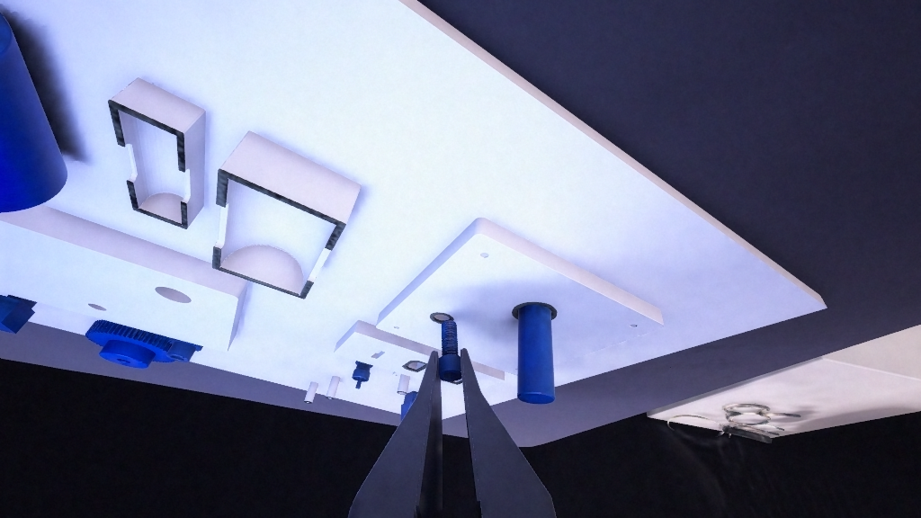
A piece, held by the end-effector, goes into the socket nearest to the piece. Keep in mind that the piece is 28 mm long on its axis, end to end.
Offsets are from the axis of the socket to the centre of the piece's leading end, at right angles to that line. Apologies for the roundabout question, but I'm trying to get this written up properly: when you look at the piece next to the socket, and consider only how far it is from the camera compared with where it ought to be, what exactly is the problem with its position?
It's too close to the camera
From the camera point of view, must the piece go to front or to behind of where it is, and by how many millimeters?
To behind, 5.1 mm
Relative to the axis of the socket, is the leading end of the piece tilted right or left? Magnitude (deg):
8° left
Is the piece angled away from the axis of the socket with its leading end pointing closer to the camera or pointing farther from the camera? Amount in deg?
7° farther
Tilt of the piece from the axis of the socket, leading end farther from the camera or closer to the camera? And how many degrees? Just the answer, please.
7° farther
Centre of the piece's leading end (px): (449, 324)
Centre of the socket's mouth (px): (441, 318)
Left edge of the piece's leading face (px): (441, 324)
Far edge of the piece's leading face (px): (448, 328)
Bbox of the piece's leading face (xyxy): [441, 320, 456, 328]
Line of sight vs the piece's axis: 57°
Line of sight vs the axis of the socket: 63°
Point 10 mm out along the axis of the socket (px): (439, 335)
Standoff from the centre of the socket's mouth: 5.5 mm
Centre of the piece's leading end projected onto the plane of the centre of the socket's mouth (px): (450, 315)
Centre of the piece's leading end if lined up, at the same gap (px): (440, 327)
